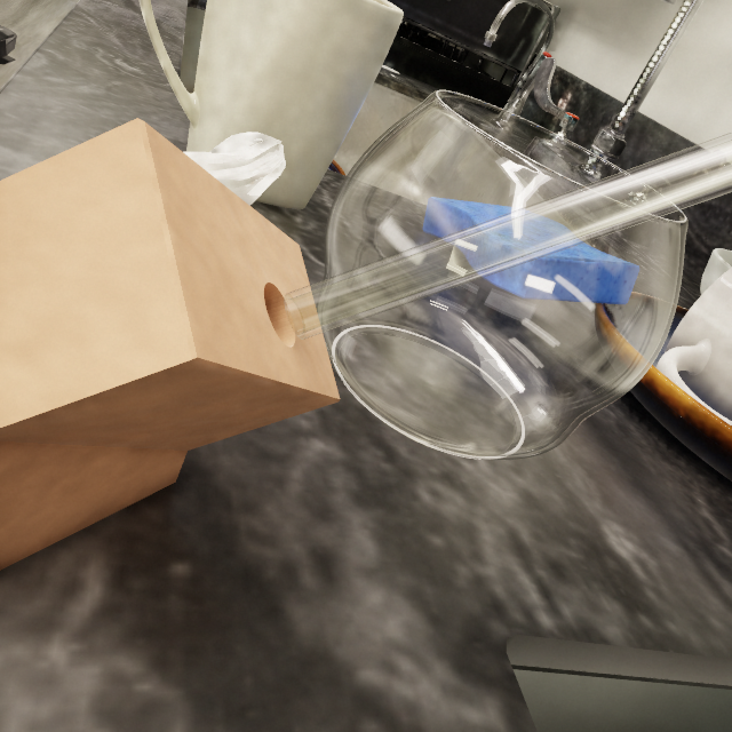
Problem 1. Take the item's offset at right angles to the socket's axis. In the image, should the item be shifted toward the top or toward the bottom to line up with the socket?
Toward the top
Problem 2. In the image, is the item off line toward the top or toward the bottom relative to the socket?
Toward the bottom
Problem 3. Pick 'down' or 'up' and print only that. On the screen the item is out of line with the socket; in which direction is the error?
down
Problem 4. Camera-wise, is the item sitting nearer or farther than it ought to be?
farther
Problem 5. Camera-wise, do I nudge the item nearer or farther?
nearer
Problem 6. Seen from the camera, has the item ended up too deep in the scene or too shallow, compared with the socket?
Too deep
